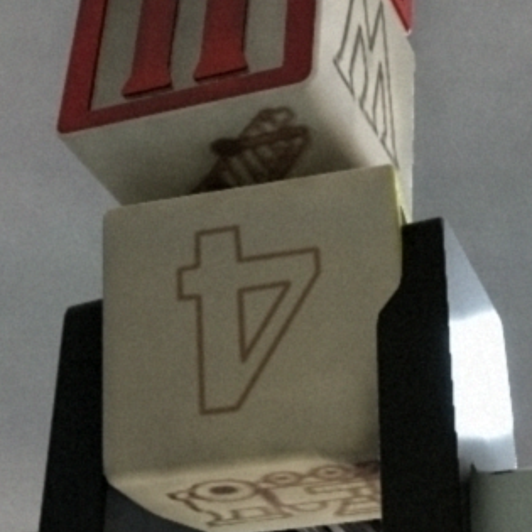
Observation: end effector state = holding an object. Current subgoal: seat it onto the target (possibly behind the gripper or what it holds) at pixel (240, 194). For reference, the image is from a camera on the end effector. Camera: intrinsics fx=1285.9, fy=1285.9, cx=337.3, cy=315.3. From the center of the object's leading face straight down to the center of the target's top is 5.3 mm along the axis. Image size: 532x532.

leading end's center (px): (277, 239)
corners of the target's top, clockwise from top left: (50, 138), (314, 81), (412, 243), (183, 281)
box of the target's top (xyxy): [50, 81, 412, 281]
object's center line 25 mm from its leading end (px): (290, 459)
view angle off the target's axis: 56°
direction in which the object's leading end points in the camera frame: [-0.07, -0.92, 0.39]
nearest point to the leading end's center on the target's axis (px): (236, 234)
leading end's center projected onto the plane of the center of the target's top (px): (280, 199)
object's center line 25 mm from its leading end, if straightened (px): (260, 450)

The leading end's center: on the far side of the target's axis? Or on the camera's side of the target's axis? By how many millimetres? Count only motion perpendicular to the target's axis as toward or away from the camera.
far side, 0.3 mm

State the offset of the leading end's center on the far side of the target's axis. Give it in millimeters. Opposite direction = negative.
0.3

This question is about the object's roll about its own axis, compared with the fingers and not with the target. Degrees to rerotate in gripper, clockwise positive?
-10°

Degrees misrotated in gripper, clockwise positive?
+10°

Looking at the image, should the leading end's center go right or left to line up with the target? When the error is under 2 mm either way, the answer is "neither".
left

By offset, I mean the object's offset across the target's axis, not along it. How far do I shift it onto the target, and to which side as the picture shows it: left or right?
4.5 mm to the left

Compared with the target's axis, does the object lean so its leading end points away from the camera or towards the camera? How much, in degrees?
towards, 6°

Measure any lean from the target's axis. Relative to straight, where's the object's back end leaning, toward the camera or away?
It's leaning away from the camera.

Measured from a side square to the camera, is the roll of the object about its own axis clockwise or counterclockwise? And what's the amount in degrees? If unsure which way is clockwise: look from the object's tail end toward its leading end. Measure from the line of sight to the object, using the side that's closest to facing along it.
counterclockwise, 12°

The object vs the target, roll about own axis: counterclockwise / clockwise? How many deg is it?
clockwise, 10°

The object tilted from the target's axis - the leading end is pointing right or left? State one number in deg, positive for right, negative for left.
-7

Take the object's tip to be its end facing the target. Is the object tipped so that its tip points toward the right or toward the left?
Its tip points toward the left.
